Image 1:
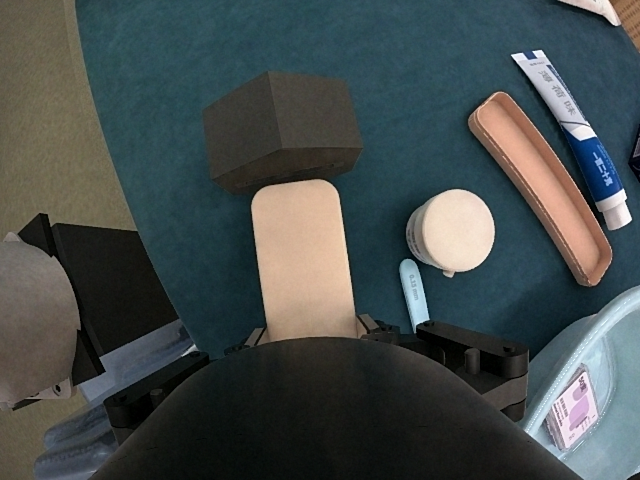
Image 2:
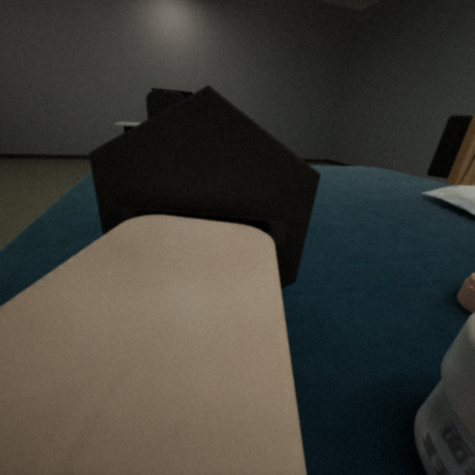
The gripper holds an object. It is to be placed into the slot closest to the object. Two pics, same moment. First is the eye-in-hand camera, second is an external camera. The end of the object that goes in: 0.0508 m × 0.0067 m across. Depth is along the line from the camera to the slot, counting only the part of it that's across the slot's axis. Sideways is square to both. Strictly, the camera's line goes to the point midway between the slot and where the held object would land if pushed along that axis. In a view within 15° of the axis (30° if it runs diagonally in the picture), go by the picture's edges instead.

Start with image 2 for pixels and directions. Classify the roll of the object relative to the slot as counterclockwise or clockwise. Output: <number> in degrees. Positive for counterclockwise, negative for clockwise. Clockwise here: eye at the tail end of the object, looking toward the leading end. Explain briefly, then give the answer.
Across its leading end, its midline runs from [154, 220] to [254, 232]
Matched to the slot, that would run from [154, 220] to [254, 232]
So it's rolled about 0°
=> 0
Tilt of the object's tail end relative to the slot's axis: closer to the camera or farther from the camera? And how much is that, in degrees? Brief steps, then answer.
Leading end at [203, 226]
50 mm back along its center line: [146, 329]
If it were straight, that would be at [166, 335]
The difference has a component of 0.2 px closer to the camera
At about 3.93 px/mm, that's 0.2 / 3.93 = 0.1 mm
Its tail end leans asin(0.1 / 50) = 0° that way
=> 0°
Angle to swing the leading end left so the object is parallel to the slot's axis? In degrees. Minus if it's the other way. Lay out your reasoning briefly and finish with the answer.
Leading end at [203, 226]
50 mm back along its center line: [146, 329]
If it were straight, that would be at [166, 335]
The difference has a component of 21.1 px left
At about 5.65 px/mm, that's 21.1 / 5.65 = 3.7 mm
Its tail end leans asin(3.7 / 50) = 4° that way, so its leading end points right
=> +4
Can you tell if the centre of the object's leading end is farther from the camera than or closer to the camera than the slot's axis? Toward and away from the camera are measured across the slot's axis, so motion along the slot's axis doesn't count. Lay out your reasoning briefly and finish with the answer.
Image 2: leading end at [203, 226], slot at [204, 225]
Image 1: leading end at [292, 182], slot at [289, 174]
Let g be the gap along the axis, d the offset away from image 2's camera, and s the offset to the right in image 2
s ≈ 0.0 mm
In image 2 it looks 0.3 mm out along the axis: 0.42 g + 0.91 d = 0.3
In image 1 it looks 5.1 mm out along the axis: 0.97 g + 0.24 d + 0.06 s = 5.1
Solving: g = 5.8 mm, d = -2.4 mm
=> Closer
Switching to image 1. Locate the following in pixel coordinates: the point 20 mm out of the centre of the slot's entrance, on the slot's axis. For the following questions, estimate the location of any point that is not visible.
[296, 207]
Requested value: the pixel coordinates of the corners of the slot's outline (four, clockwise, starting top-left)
[244, 182], [334, 163], [333, 167], [247, 185]
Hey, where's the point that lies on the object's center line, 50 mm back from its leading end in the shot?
[304, 269]
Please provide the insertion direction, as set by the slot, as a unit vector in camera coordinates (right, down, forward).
[-0.21, -0.98, 0.03]
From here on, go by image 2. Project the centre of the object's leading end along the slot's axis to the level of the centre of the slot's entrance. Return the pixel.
[205, 220]
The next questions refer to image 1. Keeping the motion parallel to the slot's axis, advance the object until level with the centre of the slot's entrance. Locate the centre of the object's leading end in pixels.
[290, 173]
